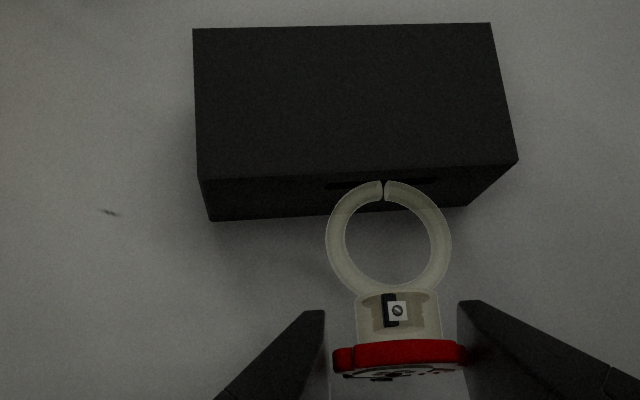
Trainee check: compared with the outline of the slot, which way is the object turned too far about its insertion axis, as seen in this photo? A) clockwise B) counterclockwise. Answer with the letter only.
A

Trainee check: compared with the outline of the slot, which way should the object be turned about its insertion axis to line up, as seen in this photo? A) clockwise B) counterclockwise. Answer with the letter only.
B

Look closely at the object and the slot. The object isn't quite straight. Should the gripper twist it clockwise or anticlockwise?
anticlockwise

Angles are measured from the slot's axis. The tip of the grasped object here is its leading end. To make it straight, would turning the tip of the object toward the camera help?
Yes

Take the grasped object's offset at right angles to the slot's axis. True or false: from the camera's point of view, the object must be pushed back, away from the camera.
True

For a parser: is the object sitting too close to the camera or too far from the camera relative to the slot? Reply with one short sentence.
It is too close to the camera.

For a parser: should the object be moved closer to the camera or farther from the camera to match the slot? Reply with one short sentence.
It should be moved farther from the camera.

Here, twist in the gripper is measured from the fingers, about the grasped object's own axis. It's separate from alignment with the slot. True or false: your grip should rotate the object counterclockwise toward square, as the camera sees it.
True
